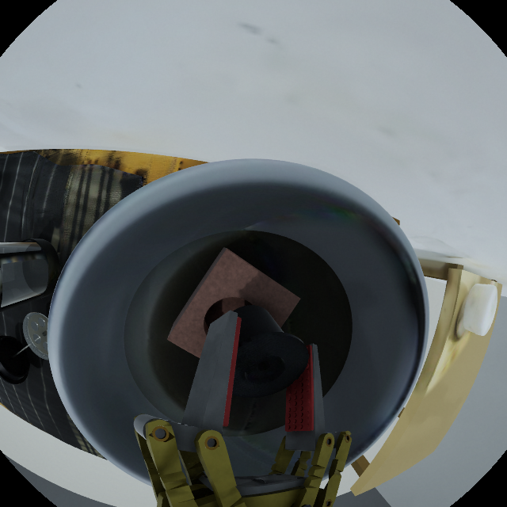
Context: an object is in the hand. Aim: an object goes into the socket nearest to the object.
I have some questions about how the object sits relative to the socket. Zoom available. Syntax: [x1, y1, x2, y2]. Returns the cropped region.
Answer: [160, 230, 320, 390]
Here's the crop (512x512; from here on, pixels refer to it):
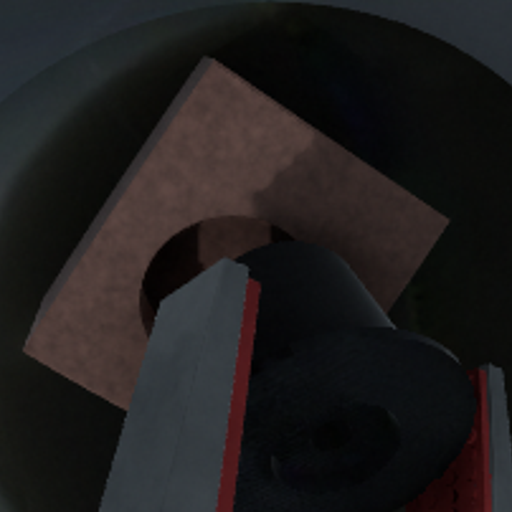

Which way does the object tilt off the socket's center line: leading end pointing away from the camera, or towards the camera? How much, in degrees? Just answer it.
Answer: Towards, 15 degrees

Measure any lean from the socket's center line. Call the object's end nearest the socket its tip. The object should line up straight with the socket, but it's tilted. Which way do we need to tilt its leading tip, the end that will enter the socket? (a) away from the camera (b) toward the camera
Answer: a
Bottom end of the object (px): (281, 309)
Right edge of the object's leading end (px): (356, 280)
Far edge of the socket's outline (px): (262, 377)
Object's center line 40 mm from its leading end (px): (330, 433)
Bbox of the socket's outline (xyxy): [139, 216, 320, 383]
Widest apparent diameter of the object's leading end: 160 px
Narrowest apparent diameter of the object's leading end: 124 px
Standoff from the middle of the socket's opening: 0.007 m
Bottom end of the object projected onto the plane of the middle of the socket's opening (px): (276, 298)
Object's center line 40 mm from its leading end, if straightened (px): (322, 389)
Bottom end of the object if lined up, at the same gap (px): (234, 314)
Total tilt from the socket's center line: 15 degrees
